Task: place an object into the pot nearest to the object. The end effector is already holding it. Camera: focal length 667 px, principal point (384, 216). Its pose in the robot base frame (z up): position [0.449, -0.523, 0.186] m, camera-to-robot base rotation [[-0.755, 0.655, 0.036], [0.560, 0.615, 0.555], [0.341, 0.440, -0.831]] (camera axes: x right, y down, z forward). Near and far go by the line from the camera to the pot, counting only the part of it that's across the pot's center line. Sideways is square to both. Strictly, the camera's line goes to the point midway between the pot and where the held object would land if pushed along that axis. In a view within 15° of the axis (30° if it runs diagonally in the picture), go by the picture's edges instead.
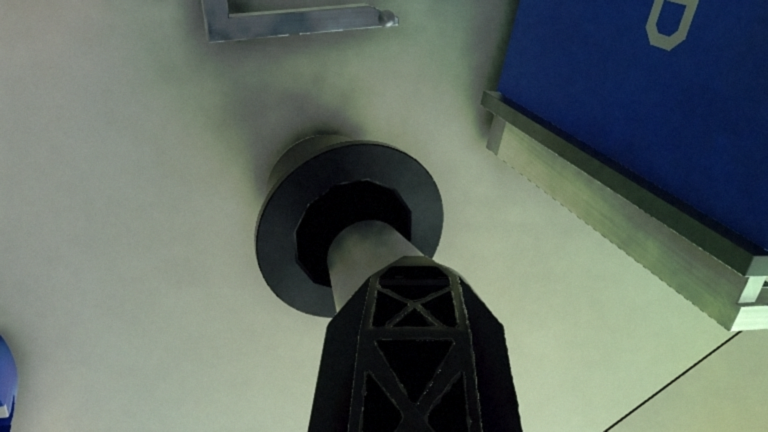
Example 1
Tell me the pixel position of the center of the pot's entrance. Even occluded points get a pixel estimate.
(354, 236)
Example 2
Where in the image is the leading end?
(365, 254)
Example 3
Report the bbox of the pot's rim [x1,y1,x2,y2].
[295, 181, 409, 287]
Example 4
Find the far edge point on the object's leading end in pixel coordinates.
(382, 281)
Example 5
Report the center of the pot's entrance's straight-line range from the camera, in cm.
17.0 cm
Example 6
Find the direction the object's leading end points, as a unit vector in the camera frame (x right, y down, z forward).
[-0.30, -0.44, 0.84]
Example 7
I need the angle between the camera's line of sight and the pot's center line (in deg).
34 deg
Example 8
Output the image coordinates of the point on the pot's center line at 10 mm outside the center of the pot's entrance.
(367, 255)
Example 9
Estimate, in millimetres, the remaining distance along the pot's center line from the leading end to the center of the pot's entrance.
1.9 mm
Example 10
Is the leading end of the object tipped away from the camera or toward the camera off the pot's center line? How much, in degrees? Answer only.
Away, 1 deg
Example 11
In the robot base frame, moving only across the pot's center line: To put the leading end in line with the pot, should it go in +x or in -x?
-x
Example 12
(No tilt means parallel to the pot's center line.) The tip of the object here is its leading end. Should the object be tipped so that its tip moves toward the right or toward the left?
Its tip should move toward the left.
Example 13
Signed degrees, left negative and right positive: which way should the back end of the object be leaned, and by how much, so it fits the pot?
+2°
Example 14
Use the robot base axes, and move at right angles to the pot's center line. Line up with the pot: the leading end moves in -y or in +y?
-y
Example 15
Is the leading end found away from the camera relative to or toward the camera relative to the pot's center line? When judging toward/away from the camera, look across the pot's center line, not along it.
Away
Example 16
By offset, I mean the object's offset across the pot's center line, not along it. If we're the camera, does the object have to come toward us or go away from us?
toward us
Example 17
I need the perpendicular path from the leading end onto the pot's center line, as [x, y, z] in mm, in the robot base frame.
[-1.1, -5.1, 0.0]
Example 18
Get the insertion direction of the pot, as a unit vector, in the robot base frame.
[0.00, 0.00, -1.00]
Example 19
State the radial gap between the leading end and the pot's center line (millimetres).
5.2 mm
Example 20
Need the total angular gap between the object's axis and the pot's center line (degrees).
2 deg
